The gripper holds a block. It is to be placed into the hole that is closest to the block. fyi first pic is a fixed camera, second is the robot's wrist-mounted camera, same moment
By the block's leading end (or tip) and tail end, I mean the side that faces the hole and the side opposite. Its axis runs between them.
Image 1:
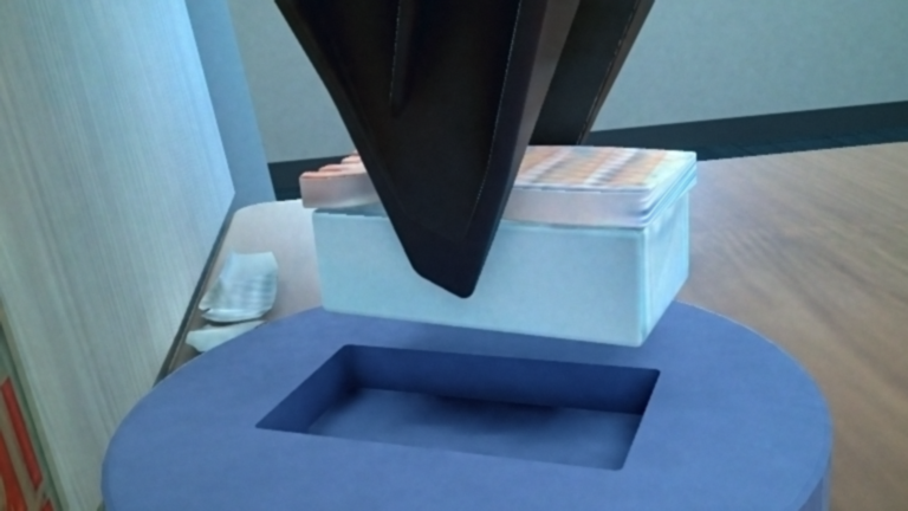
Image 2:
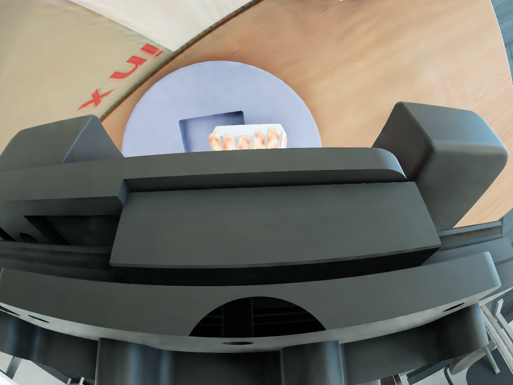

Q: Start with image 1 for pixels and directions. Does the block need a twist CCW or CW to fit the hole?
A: It needs a 5° twist CCW.

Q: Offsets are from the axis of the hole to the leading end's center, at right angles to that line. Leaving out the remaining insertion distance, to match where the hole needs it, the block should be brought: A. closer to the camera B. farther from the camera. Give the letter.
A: A

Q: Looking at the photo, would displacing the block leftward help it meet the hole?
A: Yes
